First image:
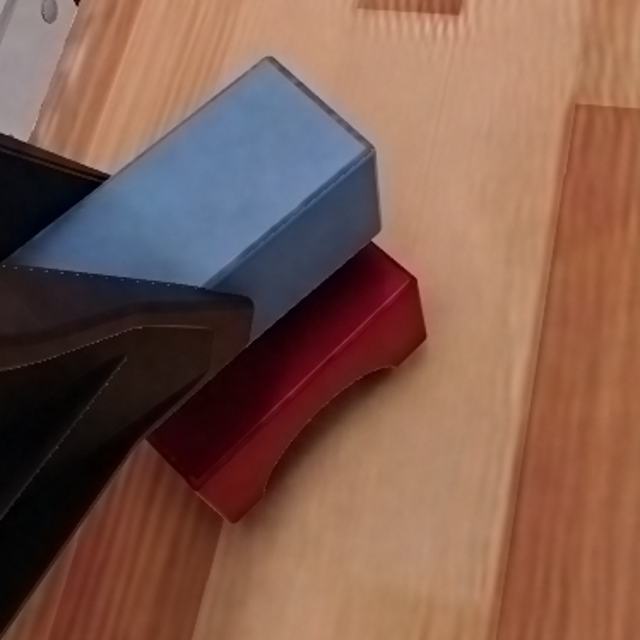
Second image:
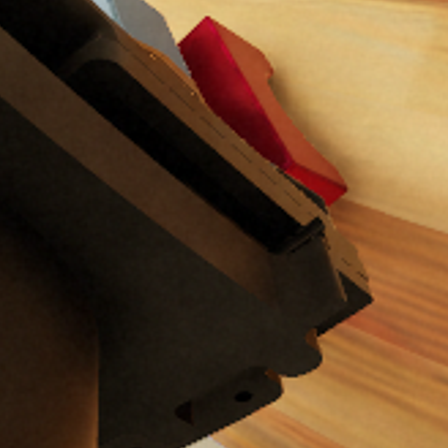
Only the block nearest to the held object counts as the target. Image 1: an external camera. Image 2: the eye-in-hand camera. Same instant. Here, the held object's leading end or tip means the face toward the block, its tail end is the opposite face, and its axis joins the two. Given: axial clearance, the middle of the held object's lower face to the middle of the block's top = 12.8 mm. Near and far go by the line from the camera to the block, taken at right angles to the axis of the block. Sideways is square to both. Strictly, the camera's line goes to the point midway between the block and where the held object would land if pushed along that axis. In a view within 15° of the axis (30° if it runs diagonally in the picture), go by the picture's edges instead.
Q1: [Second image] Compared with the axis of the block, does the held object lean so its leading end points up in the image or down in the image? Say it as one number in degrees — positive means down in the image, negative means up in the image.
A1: 4

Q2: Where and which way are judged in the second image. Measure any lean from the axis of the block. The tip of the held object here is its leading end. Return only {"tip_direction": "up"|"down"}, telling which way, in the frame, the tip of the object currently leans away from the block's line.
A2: {"tip_direction": "down"}

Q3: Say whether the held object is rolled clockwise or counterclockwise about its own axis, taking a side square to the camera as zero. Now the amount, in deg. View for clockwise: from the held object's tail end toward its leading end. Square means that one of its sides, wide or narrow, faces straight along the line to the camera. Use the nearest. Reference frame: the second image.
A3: 28° clockwise

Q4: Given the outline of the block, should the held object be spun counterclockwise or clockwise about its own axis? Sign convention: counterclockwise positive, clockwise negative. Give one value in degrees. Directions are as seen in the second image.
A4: 2

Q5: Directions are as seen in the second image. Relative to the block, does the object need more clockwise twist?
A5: No.

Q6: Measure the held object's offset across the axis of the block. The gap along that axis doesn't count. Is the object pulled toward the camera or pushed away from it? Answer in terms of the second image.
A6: pushed
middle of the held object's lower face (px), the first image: [219, 283]
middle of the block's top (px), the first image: [260, 334]
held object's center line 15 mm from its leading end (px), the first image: [201, 246]
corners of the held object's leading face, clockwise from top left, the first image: [50, 337], [290, 143], [385, 230], [139, 440]
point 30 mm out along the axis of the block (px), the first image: [219, 262]
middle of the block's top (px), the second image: [207, 115]
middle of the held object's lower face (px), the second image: [157, 117]
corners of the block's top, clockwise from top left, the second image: [138, 77], [206, 11], [295, 163], [207, 235]
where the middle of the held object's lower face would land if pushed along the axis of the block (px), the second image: [188, 132]
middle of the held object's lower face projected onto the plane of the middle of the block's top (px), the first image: [236, 312]
